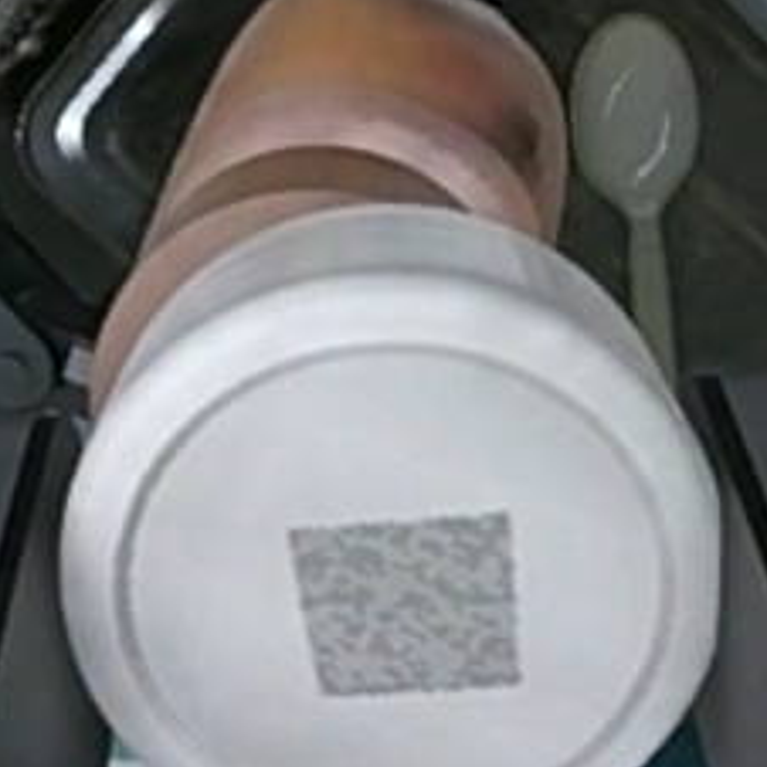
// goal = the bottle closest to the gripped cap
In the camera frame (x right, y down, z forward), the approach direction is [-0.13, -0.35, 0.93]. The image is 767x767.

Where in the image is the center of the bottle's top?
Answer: (316, 416)
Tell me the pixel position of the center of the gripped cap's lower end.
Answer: (390, 487)
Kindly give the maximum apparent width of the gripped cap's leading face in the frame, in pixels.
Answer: 572
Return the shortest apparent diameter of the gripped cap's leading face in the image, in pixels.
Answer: 522
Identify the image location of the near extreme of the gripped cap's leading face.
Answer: (402, 202)
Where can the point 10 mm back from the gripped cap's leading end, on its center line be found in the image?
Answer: (393, 551)
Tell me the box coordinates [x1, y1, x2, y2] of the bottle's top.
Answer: [89, 193, 543, 614]
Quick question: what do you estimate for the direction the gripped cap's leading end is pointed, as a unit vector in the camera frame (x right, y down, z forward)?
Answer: [-0.13, -0.33, 0.94]
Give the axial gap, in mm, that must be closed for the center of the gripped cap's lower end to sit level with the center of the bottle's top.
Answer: 12.7 mm
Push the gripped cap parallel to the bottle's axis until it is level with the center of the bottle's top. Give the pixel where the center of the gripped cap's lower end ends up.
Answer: (388, 419)
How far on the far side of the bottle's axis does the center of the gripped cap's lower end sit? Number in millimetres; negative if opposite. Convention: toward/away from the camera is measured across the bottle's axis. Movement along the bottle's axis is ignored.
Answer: 0.0
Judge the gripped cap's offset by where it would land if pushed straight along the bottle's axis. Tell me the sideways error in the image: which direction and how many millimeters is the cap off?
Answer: Right, 5.8 mm
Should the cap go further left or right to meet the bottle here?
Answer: left
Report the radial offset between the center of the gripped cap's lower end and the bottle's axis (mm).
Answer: 5.8
